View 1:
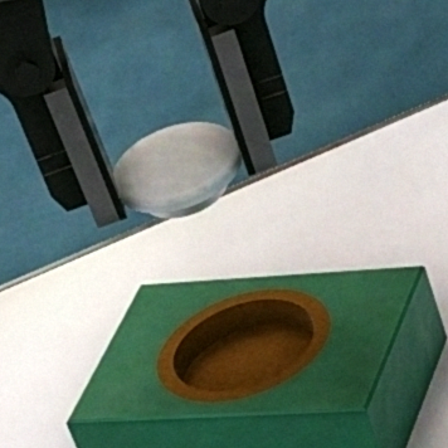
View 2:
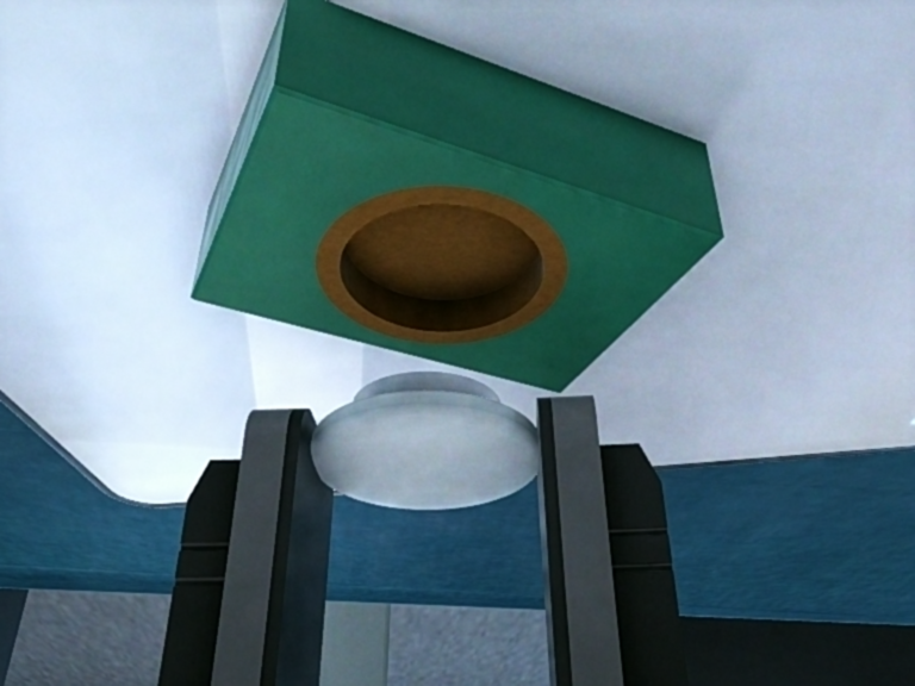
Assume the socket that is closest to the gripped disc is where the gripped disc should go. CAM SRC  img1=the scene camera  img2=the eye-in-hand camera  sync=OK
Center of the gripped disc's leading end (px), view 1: (185, 191)
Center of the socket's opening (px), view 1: (243, 344)
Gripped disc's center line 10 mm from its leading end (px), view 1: (172, 154)
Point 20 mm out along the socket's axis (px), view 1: (216, 272)
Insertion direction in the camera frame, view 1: [0.30, 0.80, 0.53]
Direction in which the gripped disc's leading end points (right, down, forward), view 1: [0.28, 0.77, 0.58]
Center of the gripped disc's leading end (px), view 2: (426, 407)
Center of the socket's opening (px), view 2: (441, 273)
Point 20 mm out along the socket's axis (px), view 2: (439, 378)
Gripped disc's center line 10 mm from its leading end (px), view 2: (426, 479)
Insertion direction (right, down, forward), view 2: [0.00, -0.82, 0.57]
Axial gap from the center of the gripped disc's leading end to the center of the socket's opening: 33 mm
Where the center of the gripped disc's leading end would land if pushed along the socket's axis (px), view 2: (432, 213)
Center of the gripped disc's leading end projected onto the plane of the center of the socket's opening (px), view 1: (230, 311)

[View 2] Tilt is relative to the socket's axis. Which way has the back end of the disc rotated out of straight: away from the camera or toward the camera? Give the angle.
Away from the camera, 3°

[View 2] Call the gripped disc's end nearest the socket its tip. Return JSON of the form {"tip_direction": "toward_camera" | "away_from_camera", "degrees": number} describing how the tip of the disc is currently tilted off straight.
{"tip_direction": "toward_camera", "degrees": 3}

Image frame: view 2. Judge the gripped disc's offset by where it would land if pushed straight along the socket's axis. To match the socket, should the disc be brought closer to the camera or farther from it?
Farther

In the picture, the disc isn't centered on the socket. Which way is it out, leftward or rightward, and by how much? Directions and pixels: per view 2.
Leftward, 2 mm
